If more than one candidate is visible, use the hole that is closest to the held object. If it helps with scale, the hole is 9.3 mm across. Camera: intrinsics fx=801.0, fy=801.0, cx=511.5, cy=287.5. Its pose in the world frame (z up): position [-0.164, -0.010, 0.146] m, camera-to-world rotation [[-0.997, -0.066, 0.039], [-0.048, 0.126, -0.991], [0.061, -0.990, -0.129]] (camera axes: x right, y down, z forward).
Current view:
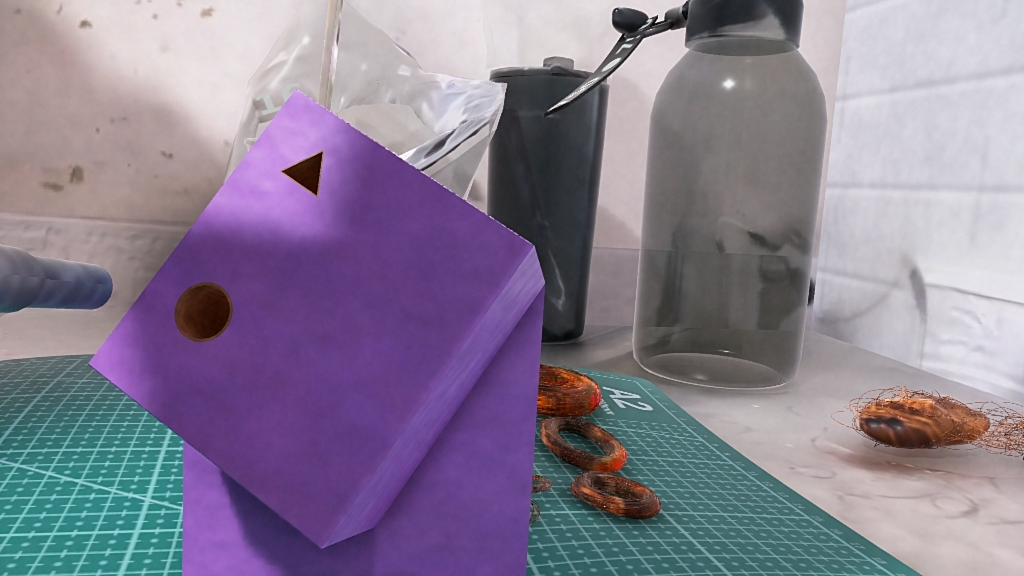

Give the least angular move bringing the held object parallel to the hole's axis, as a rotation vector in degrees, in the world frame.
[8, 0, -1]

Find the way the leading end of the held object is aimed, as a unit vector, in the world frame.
[-0.06, -0.98, -0.17]

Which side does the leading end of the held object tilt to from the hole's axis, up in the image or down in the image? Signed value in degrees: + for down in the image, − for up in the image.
-7

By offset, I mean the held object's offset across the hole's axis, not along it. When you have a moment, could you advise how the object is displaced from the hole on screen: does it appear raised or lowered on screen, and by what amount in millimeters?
Lowered, 1 mm

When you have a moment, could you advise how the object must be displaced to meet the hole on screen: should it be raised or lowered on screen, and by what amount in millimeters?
Raised, 1 mm

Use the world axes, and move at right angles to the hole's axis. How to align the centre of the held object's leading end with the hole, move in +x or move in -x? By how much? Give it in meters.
0.004 m -x

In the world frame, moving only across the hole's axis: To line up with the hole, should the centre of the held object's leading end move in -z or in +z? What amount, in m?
0.001 m +z

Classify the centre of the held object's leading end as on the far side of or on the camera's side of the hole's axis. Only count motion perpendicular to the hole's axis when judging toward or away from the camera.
Far side

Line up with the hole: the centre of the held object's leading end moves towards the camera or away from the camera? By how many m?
0.004 m towards
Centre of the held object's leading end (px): (95, 287)
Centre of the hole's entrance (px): (203, 311)
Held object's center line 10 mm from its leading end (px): (48, 283)
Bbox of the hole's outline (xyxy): [177, 284, 229, 339]
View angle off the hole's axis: 28°
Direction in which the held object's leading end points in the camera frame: [0.10, 0.05, 0.99]
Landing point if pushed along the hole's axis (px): (180, 313)
